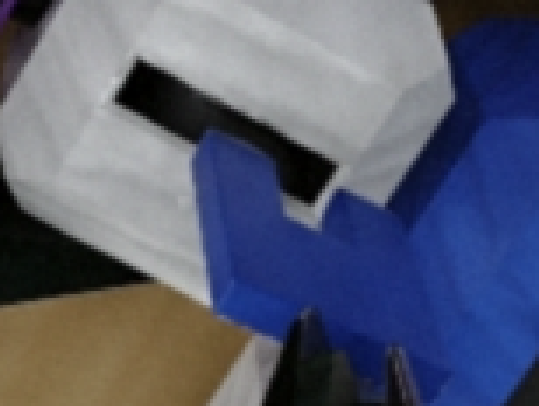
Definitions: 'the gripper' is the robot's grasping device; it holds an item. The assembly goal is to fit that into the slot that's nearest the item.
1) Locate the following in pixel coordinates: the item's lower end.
(292, 172)
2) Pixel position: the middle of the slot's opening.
(226, 135)
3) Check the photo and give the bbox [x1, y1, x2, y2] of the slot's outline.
[111, 58, 340, 209]
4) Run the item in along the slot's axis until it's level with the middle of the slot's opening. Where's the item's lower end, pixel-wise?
(291, 166)
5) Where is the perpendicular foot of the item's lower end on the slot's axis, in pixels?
(227, 141)
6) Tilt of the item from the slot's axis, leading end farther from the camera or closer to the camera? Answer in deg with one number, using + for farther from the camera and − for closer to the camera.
-6
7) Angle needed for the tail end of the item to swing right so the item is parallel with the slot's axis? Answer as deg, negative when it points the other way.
-2
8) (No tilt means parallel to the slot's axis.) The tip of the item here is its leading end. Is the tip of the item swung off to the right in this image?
No.
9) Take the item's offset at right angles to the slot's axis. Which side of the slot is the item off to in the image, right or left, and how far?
Right, 4 mm
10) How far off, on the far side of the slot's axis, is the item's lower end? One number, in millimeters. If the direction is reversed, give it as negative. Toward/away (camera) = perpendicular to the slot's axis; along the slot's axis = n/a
3
